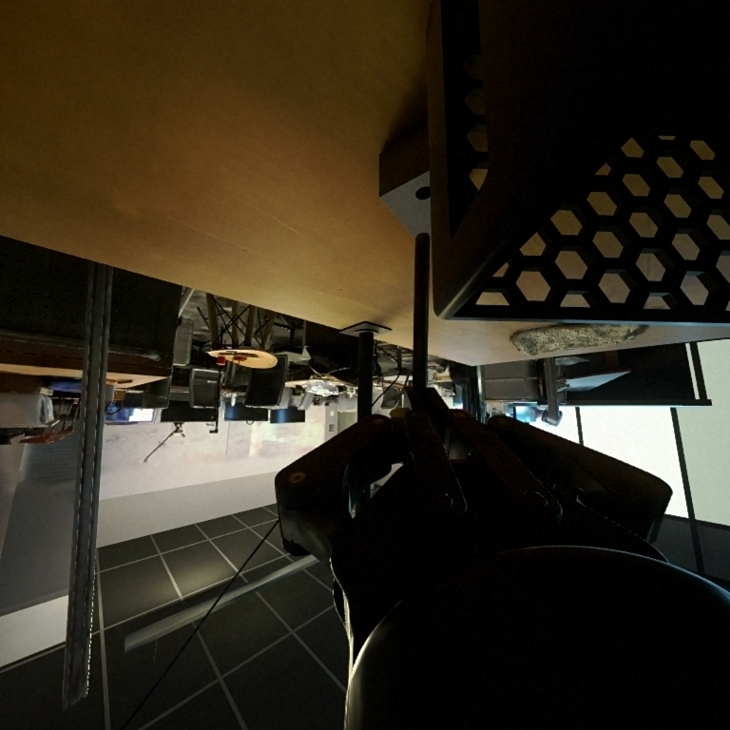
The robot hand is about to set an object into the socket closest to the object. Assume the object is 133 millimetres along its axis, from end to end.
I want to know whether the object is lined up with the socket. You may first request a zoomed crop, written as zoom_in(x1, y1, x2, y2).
zoom_in(370, 180, 490, 300)
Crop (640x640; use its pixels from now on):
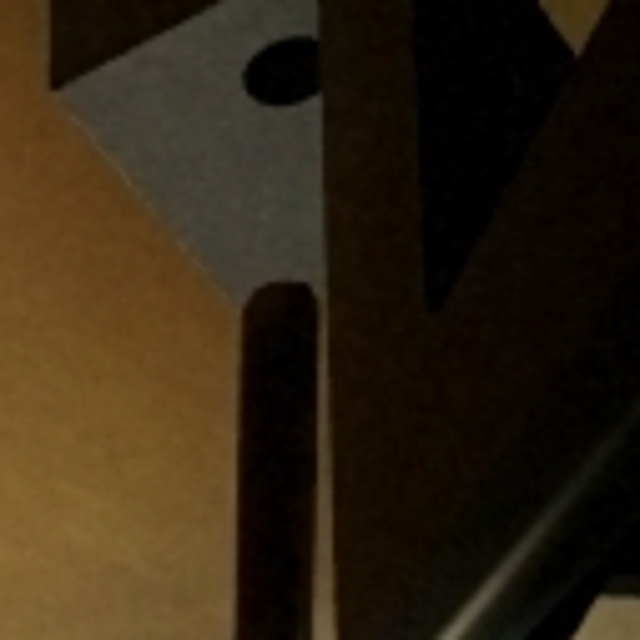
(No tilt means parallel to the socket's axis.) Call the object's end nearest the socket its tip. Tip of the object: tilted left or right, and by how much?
Right by 2°
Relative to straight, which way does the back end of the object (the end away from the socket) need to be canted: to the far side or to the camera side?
Camera side
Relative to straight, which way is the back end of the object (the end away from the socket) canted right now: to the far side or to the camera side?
Far side
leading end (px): [280, 292]
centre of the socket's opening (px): [289, 72]
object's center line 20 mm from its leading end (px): [277, 465]
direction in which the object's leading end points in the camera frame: [0.01, -1.00, -0.04]
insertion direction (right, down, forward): [0.02, -0.99, 0.16]
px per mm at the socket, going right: 8.7
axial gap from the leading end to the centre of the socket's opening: 28 mm
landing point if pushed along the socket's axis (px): [276, 78]
